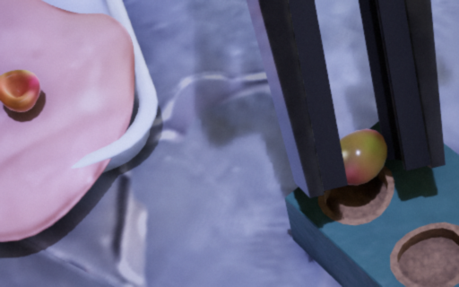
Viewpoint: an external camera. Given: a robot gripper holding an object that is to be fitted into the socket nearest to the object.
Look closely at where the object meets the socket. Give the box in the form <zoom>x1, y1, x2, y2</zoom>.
<zoom>320, 130, 450, 260</zoom>
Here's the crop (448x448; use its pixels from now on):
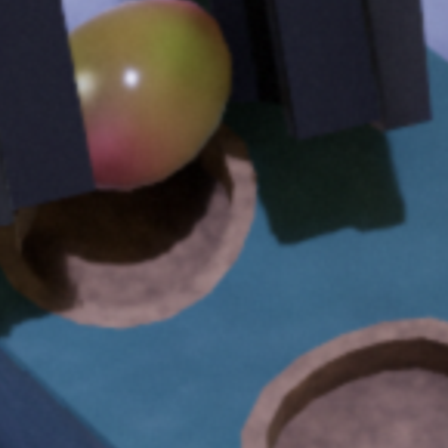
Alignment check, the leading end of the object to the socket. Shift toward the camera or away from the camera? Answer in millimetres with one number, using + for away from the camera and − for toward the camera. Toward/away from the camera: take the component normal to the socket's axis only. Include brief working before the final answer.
Bottom at (134, 101), socket at (126, 210)
Gap along the axis ≈ 11.0 mm
Pushed straight in, it lands at (138, 164)
Its miss has a component of 45.5 px away from the camera
Scale that way ≈ 8.94 px/mm
Offset = 45.5 / 8.94 = 5.1 mm
=> -5.1
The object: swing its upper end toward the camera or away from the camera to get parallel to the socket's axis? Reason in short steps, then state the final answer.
Bottom at (134, 101)
10 mm back along its center line: (116, 52)
If it were straight, that would be at (130, 41)
The difference has a component of 9.4 px toward the camera
At about 9.18 px/mm, that's 9.4 / 9.18 = 1.0 mm
Its upper end leans asin(1.0 / 10) = 6° that way, so its bottom points away from the camera
=> Away
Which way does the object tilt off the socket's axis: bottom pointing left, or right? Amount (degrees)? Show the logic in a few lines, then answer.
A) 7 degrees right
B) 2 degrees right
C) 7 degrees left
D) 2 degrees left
Bottom at (134, 101)
10 mm back along its center line: (116, 52)
If it were straight, that would be at (130, 41)
The difference has a component of 14.7 px left
At about 11.2 px/mm, that's 14.7 / 11.2 = 1.3 mm
Its upper end leans asin(1.3 / 10) = 7° that way, so its bottom points right
=> A
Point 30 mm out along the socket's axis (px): (114, 32)
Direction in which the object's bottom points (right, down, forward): [0.29, 0.46, 0.84]
